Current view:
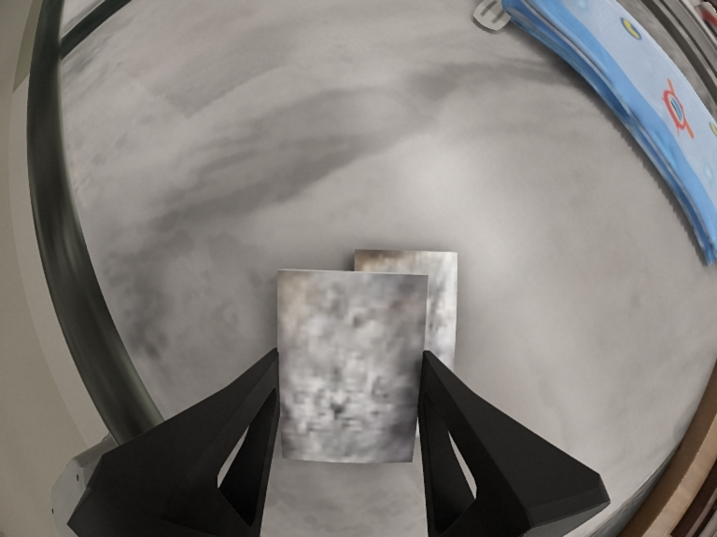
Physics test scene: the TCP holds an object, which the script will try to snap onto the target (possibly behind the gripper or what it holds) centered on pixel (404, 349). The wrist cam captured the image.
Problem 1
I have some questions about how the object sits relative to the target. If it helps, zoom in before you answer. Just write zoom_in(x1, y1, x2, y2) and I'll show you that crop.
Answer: zoom_in(210, 137, 610, 537)
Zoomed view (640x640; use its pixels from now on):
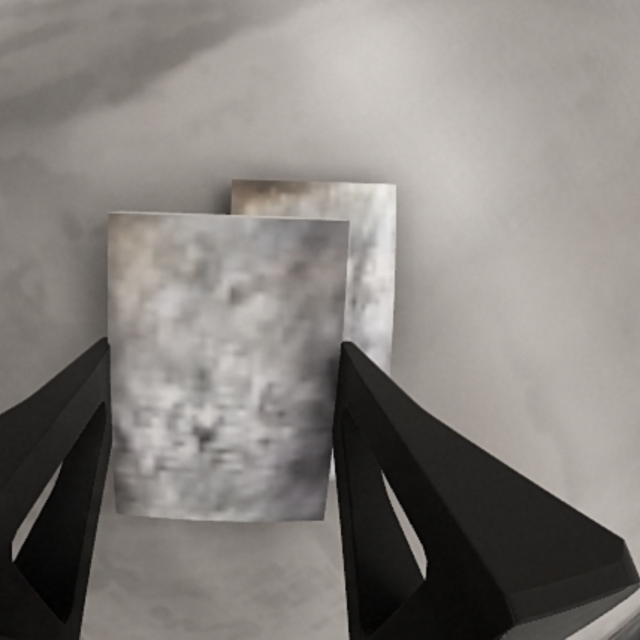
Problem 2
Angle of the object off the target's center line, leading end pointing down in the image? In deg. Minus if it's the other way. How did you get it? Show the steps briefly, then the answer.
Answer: Leading end at (224, 367)
10 mm back along its center line: (223, 382)
If it were straight, that would be at (223, 378)
The difference has a component of 3.9 px down in the image
At about 4.31 px/mm, that's 3.9 / 4.31 = 0.9 mm
Its rear end leans asin(0.9 / 10) = 5° that way, so its leading end points up in the image
Final answer: -5
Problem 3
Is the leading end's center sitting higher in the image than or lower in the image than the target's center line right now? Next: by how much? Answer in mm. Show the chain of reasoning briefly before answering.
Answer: Leading end at (224, 367), target at (311, 339)
Gap along the axis ≈ 7.8 mm
Pushed straight on, it lands at (225, 360)
Its miss has a component of 19.8 px down in the image
Scale that way ≈ 3.81 px/mm
Offset = 19.8 / 3.81 = 5.2 mm
Final answer: 5.2 mm lower
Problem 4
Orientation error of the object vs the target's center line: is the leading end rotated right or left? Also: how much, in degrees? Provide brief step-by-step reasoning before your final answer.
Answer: Leading end at (224, 367)
10 mm back along its center line: (223, 382)
If it were straight, that would be at (223, 378)
The difference has a component of 0.6 px right
At about 4.56 px/mm, that's 0.6 / 4.56 = 0.1 mm
Its rear end leans asin(0.1 / 10) = 1° that way, so its leading end points left
Final answer: 1 degree left
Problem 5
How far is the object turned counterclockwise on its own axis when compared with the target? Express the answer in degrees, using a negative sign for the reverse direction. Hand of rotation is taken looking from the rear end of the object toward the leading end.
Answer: 0
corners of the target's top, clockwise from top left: (230, 178), (397, 183), (381, 478), (223, 481)
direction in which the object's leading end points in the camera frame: [-0.01, -0.03, 1.00]
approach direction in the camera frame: [0.00, 0.06, 1.00]
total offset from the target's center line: 22.5 mm
